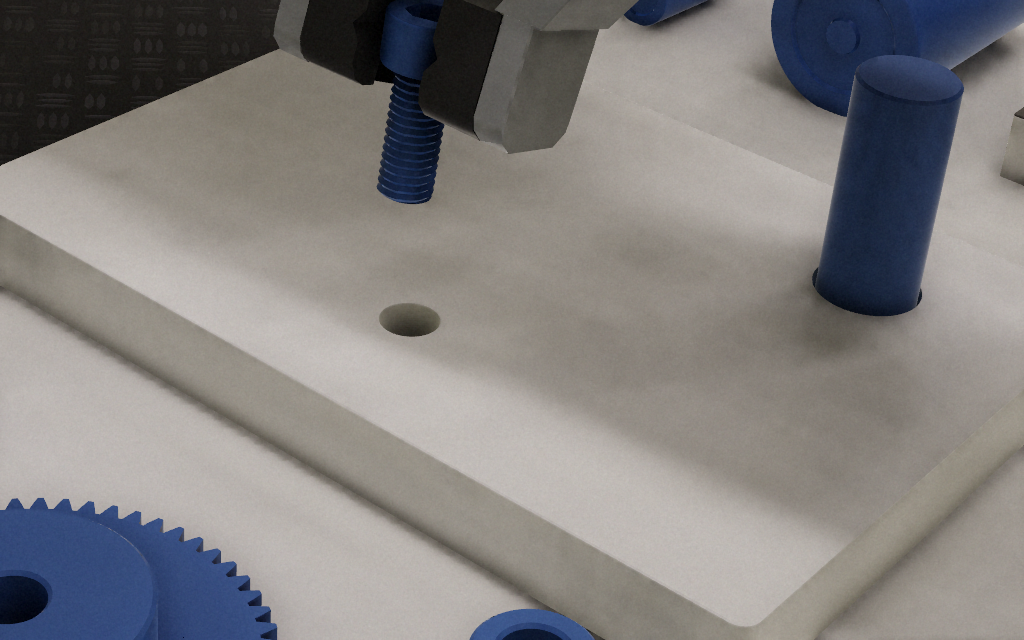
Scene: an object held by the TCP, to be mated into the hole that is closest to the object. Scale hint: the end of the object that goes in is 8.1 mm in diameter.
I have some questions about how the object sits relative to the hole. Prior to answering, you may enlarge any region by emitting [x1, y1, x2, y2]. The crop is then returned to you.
[150, 0, 580, 430]
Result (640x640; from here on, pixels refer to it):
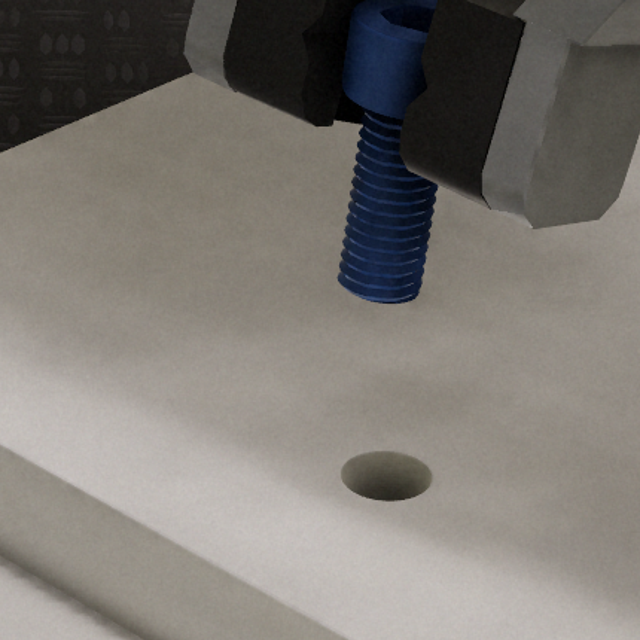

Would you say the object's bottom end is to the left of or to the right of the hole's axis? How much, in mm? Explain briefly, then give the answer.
Bottom at (378, 286), hole at (386, 474)
Gap along the axis ≈ 19.2 mm
Pushed straight in, it lands at (368, 453)
Its miss has a component of 18.9 px to the left
Scale that way ≈ 10.05 px/mm
Offset = 18.9 / 10.05 = 1.9 mm
=> 1.9 mm left

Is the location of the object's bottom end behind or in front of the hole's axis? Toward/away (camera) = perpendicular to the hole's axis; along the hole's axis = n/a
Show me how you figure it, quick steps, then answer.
Bottom at (378, 286), hole at (386, 474)
Gap along the axis ≈ 19.2 mm
Pushed straight in, it lands at (368, 453)
Its miss has a component of 20.2 px away from the viewer
Scale that way ≈ 5.44 px/mm
Offset = 20.2 / 5.44 = 3.7 mm
=> Behind

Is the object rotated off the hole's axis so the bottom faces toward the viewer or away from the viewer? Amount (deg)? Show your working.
Bottom at (378, 286)
20 mm back along its center line: (408, 95)
If it were straight, that would be at (389, 100)
The difference has a component of 7.6 px away from the viewer
At about 4.74 px/mm, that's 7.6 / 4.74 = 1.6 mm
Its back end leans asin(1.6 / 20) = 5° that way, so its bottom points toward the viewer
=> 5 deg toward
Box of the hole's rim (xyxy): [342, 450, 430, 499]
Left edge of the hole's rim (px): (341, 471)
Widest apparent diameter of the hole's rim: 89 px
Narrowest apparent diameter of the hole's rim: 49 px
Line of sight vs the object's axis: 65 deg
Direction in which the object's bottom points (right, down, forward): [-0.17, 0.87, 0.47]
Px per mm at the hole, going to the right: 10.1
